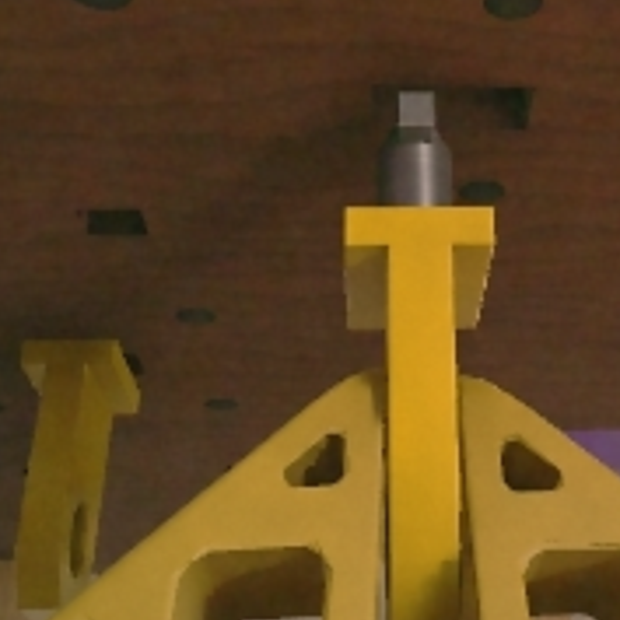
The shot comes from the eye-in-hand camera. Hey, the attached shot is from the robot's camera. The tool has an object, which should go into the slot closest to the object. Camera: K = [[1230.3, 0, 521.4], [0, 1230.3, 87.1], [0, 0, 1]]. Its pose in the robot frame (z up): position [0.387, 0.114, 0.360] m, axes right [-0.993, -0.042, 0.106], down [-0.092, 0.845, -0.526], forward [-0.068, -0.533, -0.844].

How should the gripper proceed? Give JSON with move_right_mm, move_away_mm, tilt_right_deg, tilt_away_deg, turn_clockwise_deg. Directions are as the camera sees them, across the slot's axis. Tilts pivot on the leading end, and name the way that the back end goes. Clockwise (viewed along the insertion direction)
{"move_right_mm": 4.3, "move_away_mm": 3.4, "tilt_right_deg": -1, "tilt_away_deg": -3, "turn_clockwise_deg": 0}
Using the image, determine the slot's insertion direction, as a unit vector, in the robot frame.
[0.09, -1.00, -0.02]
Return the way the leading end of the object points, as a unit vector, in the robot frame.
[0.10, -0.99, 0.03]
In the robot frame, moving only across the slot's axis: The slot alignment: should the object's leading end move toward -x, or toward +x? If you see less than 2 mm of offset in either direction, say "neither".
-x
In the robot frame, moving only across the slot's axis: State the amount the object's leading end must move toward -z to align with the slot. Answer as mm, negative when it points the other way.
3.1
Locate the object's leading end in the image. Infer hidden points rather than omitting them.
[413, 126]
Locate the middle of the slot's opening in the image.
[451, 107]
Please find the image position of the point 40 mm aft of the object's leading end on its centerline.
[419, 508]
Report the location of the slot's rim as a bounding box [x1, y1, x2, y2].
[372, 84, 534, 128]
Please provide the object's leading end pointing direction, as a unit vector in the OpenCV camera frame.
[-0.06, -0.87, 0.49]
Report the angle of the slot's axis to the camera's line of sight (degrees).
58°
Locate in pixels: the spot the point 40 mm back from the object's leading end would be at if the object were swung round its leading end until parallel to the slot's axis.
[413, 502]
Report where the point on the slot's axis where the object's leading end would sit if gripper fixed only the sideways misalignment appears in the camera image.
[452, 142]
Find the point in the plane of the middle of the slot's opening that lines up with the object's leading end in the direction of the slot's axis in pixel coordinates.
[413, 91]
